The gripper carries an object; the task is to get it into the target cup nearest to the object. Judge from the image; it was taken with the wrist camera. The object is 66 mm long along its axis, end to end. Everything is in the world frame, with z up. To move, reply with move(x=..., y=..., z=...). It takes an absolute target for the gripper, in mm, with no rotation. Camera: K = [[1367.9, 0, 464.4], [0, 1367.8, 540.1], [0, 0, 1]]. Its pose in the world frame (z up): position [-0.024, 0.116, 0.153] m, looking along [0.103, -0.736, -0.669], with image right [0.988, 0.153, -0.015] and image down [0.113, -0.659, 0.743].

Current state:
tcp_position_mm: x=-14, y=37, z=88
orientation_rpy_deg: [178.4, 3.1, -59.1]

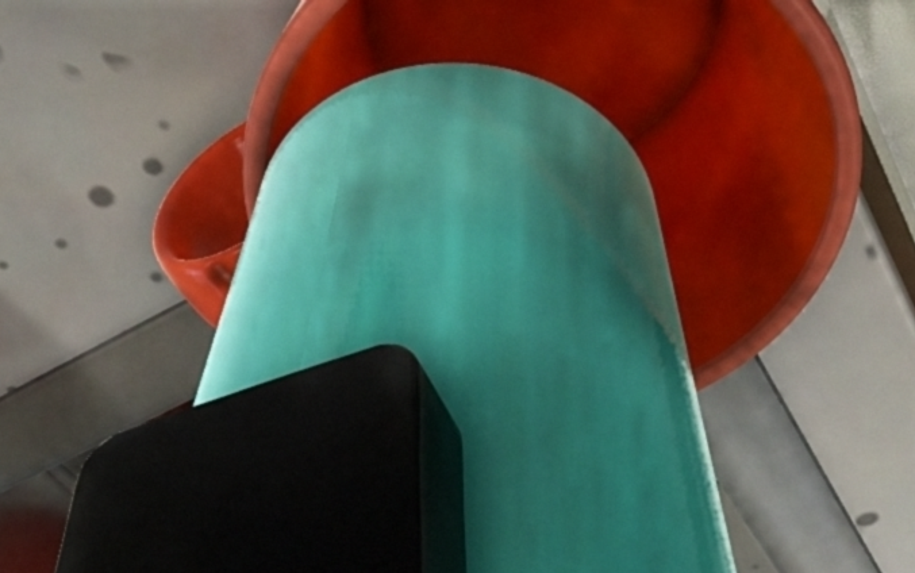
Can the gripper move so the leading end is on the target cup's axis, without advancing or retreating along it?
move(x=-5, y=38, z=88)
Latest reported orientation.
[178.4, 3.1, -59.1]
